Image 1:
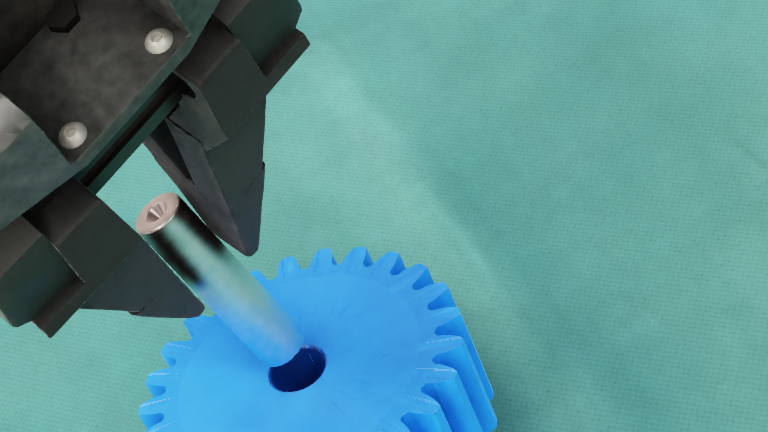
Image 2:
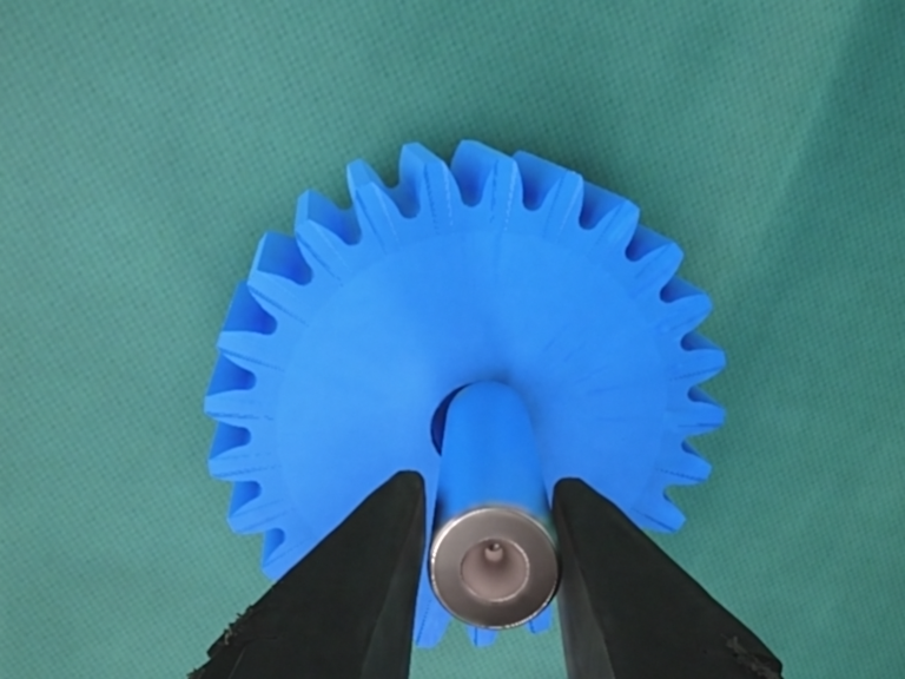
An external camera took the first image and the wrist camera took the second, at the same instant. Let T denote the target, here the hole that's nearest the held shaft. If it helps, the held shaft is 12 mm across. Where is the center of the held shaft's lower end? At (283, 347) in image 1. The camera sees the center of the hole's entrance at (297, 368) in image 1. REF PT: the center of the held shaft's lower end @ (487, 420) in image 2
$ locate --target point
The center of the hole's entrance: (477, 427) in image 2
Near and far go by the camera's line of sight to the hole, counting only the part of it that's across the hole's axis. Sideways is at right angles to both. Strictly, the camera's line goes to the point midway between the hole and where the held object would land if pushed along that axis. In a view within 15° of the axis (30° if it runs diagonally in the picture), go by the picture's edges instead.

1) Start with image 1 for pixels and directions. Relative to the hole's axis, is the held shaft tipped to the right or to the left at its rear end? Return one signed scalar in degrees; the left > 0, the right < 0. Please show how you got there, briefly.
Leading end at (283, 347)
50 mm back along its center line: (156, 212)
If it were straight, that would be at (204, 194)
The difference has a component of 50.7 px to the left
At about 4.62 px/mm, that's 50.7 / 4.62 = 11.0 mm
Its rear end leans asin(11.0 / 50) = 13° that way, so its leading end points to the right
Answer: 13
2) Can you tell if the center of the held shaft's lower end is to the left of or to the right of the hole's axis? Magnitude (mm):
Left, 0.6 mm
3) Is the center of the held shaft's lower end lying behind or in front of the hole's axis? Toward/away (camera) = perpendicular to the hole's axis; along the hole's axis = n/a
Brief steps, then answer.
Image 1: leading end at (283, 347), hole at (297, 368)
Image 2: leading end at (487, 420), hole at (477, 427)
Let g be the gap along the axis, d the offset away from image 1's camera, and s the offset to the right in image 1
s ≈ -0.6 mm
In image 1 it looks 5.8 mm out along the axis: 0.74 g + 0.67 d = 5.8
In image 2 it looks -0.3 mm out along the axis: 0.44 g - 0.67 d + 0.59 s = -0.3
Solving: g = 5.0 mm, d = 3.2 mm
Answer: Behind
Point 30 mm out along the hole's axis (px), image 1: (251, 280)
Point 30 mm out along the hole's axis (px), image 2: (524, 528)
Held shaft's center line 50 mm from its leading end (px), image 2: (494, 569)
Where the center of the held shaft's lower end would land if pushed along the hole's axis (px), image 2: (481, 407)
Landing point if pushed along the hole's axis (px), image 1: (291, 361)
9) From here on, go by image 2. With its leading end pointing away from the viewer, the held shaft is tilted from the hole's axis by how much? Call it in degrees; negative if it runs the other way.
12
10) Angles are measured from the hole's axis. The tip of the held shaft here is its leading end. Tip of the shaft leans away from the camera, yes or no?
Yes
